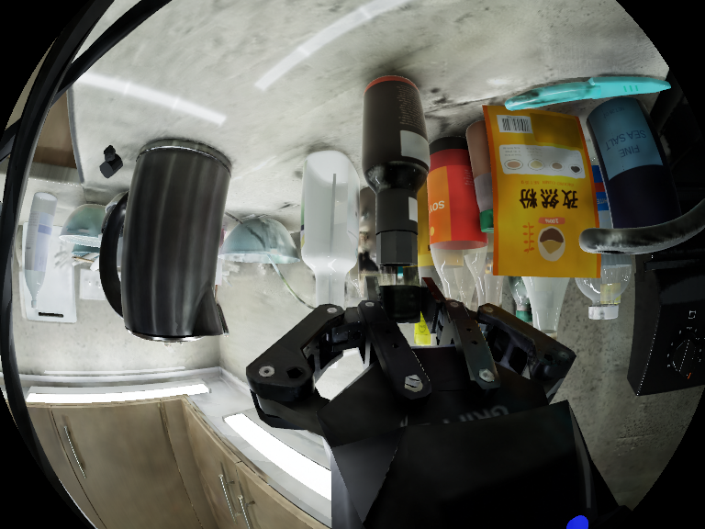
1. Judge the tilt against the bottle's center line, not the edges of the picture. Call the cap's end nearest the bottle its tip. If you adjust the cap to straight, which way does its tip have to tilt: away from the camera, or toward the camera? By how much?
Toward the camera, 5 degrees
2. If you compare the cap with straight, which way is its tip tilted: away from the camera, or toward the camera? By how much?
Away from the camera, 5 degrees
